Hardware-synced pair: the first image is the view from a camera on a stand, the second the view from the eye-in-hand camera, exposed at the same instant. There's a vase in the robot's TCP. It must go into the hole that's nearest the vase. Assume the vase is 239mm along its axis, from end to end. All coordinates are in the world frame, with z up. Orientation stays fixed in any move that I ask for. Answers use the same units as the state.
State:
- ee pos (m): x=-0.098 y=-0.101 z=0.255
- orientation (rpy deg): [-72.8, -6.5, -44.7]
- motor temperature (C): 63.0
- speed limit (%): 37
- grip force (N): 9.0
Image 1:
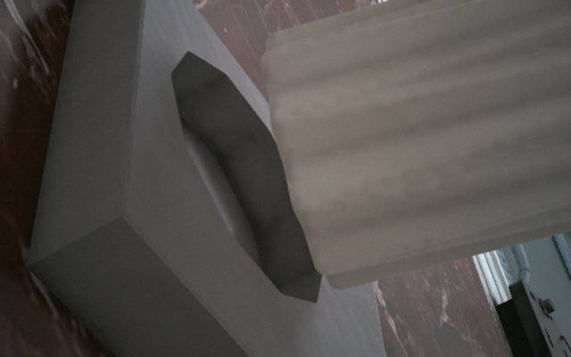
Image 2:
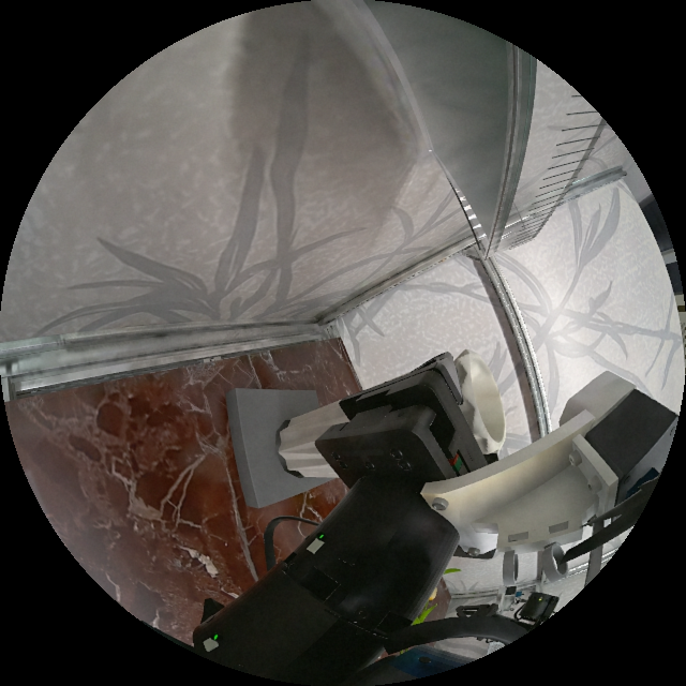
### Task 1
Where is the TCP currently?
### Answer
x=-0.098 y=-0.101 z=0.255
